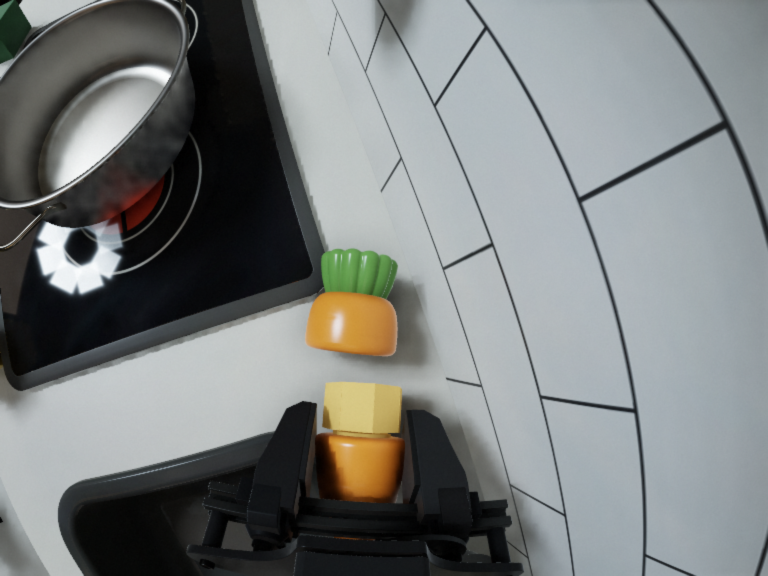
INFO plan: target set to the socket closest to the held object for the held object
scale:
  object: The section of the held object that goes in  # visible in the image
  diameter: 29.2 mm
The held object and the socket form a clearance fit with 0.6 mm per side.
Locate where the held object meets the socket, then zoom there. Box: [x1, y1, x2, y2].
[240, 290, 470, 520]
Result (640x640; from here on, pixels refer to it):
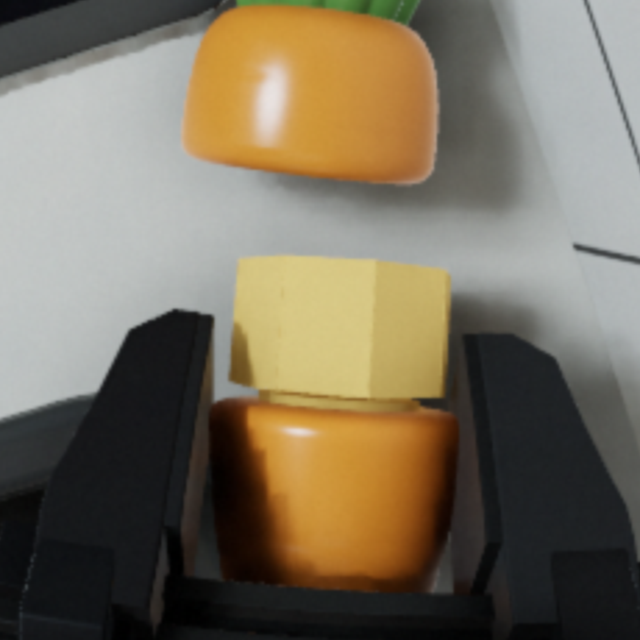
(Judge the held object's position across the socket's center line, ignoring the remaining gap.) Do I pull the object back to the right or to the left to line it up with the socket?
left
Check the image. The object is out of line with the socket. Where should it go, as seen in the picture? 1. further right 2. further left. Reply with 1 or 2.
2
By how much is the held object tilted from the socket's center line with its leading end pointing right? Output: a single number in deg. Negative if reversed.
-1.7
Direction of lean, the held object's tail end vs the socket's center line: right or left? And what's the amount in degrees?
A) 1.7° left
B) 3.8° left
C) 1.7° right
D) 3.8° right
C
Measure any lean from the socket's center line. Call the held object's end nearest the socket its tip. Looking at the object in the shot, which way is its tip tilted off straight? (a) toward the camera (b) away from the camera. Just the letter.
b
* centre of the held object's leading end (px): (347, 268)
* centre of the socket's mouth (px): (304, 171)
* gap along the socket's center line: 13.2 mm
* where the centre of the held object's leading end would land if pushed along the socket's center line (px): (356, 177)
